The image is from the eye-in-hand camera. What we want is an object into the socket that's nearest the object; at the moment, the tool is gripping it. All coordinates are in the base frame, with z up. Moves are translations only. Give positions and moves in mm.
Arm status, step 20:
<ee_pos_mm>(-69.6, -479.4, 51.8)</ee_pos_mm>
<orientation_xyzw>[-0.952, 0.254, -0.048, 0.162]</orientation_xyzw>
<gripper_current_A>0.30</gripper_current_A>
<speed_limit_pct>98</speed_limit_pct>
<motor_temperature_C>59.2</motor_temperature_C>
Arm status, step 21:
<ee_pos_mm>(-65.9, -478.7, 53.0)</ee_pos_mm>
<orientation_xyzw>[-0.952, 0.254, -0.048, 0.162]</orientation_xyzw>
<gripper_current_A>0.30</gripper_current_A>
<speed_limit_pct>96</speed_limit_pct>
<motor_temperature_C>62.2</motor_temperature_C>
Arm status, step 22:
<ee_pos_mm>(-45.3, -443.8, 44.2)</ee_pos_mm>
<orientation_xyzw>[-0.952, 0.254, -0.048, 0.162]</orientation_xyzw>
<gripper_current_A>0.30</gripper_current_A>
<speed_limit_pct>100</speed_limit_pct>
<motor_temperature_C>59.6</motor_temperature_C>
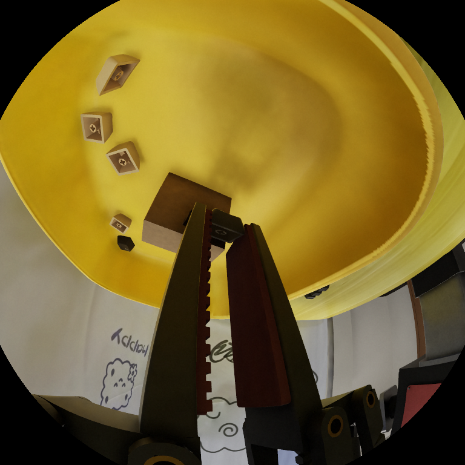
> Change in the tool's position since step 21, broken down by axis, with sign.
(20.6, 34.9, -8.8)
